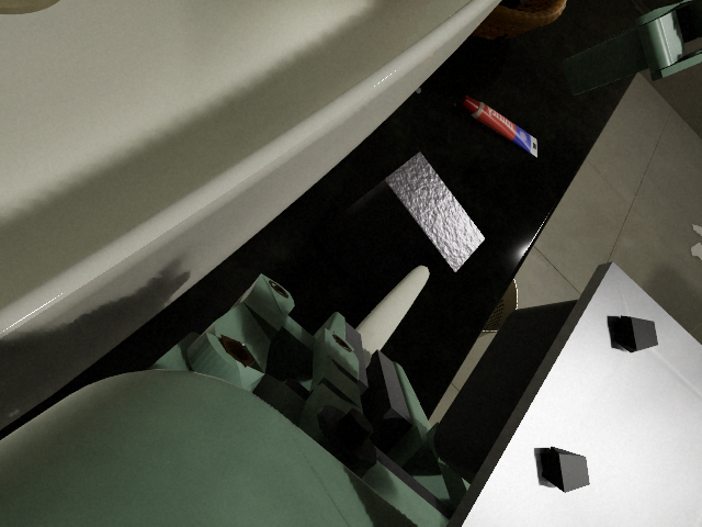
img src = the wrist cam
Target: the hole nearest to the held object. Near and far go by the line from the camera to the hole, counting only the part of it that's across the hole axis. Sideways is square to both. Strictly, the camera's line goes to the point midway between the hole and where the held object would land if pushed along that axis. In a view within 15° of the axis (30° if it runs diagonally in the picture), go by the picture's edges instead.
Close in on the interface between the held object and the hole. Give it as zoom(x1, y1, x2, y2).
zoom(370, 220, 490, 340)
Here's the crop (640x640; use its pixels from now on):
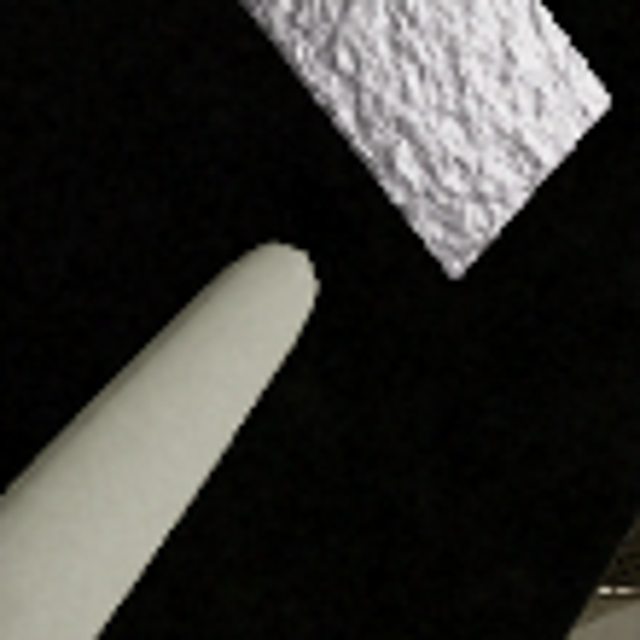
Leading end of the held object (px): (300, 254)
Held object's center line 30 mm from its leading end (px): (84, 521)
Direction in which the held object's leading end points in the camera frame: [0.60, -0.65, 0.47]
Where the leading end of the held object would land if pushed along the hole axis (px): (357, 194)
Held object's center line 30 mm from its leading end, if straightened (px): (86, 484)

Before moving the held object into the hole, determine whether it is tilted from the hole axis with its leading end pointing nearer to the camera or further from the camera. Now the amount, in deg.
Nearer, 8°

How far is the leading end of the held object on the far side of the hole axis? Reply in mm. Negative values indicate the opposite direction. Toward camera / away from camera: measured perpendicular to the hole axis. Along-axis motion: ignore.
-5.6
